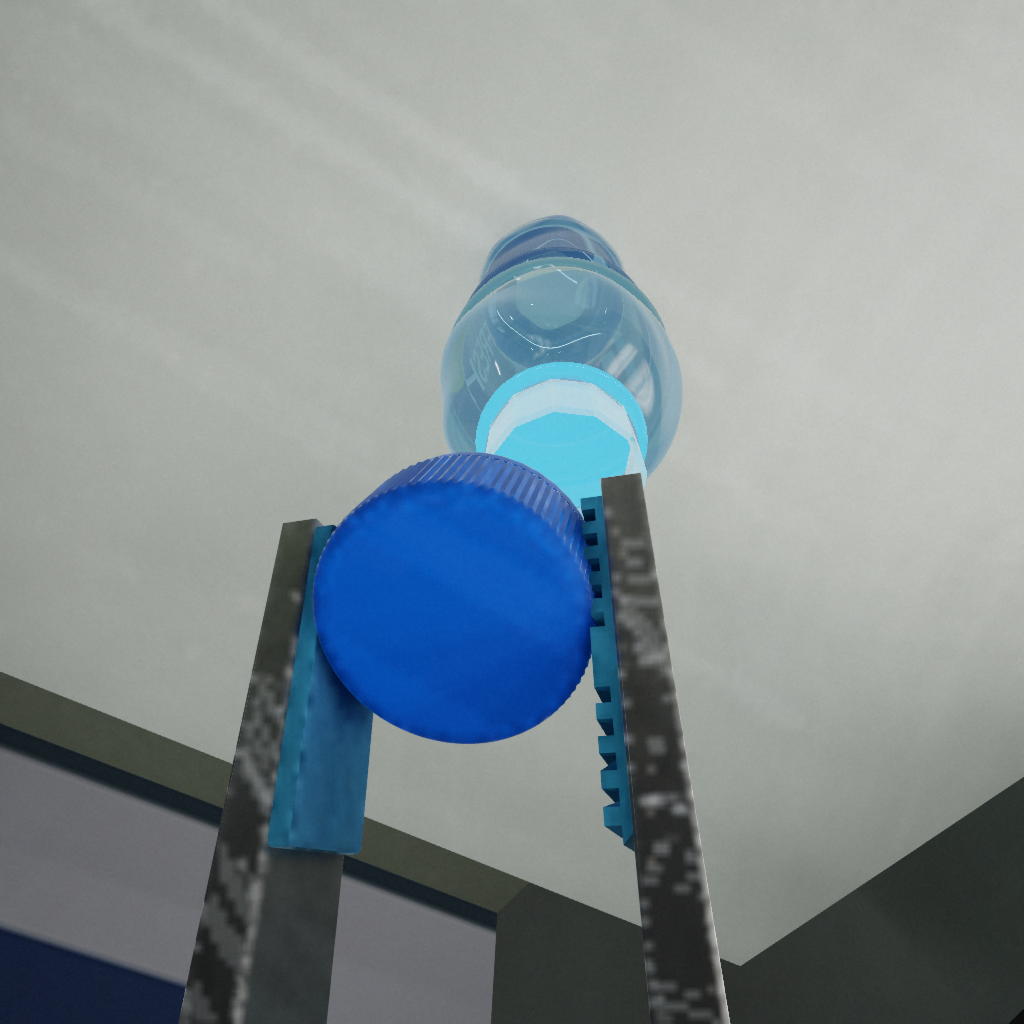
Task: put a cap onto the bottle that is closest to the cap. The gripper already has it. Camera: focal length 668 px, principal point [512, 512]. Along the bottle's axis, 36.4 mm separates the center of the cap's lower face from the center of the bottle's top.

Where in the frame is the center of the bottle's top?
[563, 483]
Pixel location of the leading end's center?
[476, 568]
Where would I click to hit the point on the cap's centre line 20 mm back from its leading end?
[447, 624]
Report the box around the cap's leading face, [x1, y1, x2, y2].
[362, 450, 598, 675]
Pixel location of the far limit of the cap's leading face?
[472, 674]
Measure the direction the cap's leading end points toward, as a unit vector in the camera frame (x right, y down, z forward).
[0.16, -0.31, 0.94]
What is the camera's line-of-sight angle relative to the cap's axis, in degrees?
25.8°
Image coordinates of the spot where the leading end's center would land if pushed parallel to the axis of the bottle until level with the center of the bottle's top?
[491, 473]
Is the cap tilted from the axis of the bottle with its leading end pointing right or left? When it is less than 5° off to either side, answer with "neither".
Right
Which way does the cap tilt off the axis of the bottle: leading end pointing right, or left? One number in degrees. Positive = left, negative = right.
-7.1
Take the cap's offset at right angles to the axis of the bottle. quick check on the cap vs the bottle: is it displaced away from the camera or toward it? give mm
toward the camera, 2 mm
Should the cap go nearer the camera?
No
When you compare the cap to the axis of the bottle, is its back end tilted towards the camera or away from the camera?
Towards
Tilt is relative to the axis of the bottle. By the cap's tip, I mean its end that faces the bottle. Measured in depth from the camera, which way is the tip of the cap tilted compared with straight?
Away from the camera
